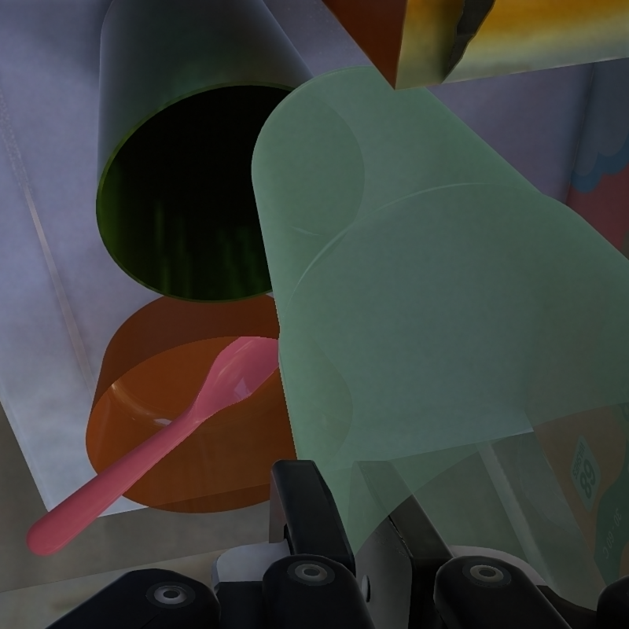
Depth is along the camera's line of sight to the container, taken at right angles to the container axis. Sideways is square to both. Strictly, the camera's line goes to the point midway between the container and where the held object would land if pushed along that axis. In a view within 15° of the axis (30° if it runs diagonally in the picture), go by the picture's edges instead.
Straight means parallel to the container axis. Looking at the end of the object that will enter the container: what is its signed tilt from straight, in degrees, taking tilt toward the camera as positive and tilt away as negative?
-7°
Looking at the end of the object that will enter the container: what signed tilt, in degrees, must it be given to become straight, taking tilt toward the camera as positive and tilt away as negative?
7°
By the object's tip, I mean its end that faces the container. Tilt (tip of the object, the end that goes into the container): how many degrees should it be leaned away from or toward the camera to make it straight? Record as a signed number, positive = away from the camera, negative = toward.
-7°
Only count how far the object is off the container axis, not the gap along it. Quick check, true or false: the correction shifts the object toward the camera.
False
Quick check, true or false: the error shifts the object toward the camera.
True
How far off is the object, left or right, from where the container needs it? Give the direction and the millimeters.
34 mm right
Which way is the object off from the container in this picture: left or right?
right
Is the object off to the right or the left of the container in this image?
The right
